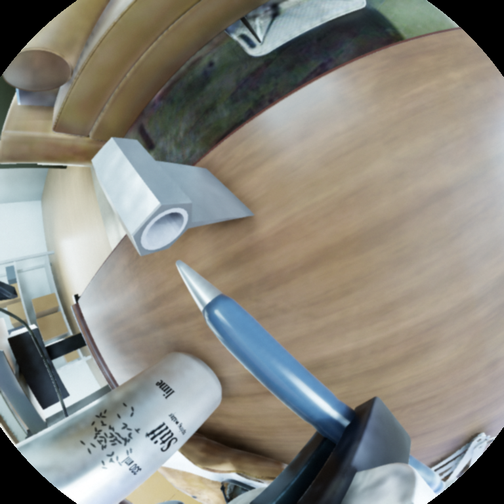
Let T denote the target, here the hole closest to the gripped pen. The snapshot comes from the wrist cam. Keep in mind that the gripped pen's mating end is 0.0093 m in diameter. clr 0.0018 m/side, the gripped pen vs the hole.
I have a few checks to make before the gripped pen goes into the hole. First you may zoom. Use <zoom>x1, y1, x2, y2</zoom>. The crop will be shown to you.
<zoom>90, 200, 260, 370</zoom>
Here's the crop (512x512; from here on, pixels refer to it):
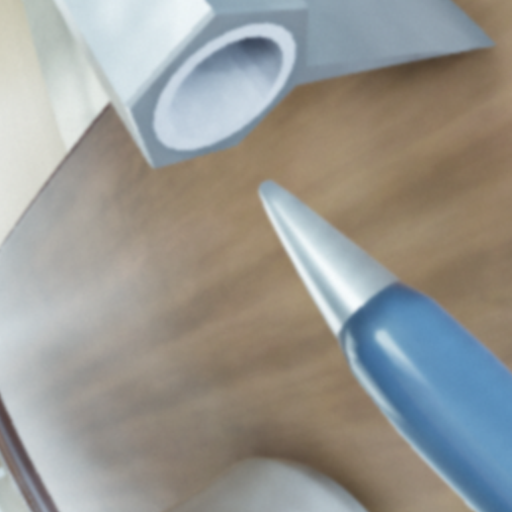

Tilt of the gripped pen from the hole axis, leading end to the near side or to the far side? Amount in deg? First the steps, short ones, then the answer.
If it were straight, the gripped pen would be seen about 67° from end-on
It's seen about 63° from end-on
Its tail end leans 67 - 63 = 4° to the near side, so its leading end points to the far side
Answer: far side, 4 degrees

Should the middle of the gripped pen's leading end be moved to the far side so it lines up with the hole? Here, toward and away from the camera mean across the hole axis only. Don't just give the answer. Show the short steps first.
Leading end at [262, 183], hole at [227, 89]
Gap along the axis ≈ 9.4 mm
Pushed straight in, it lands at [207, 109]
Its miss has a component of 3.6 px to the far side
Scale that way ≈ 5.44 px/mm
Offset = 3.6 / 5.44 = 0.7 mm
Answer: no

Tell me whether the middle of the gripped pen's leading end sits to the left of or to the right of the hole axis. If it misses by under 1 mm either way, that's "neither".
left

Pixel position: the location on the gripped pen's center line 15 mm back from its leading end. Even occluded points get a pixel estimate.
[370, 310]

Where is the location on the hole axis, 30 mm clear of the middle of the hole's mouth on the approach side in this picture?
[437, 344]

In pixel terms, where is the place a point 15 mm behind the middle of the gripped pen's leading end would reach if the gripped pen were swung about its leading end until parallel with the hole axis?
[369, 314]

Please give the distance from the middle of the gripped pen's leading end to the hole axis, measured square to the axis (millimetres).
2.7 mm
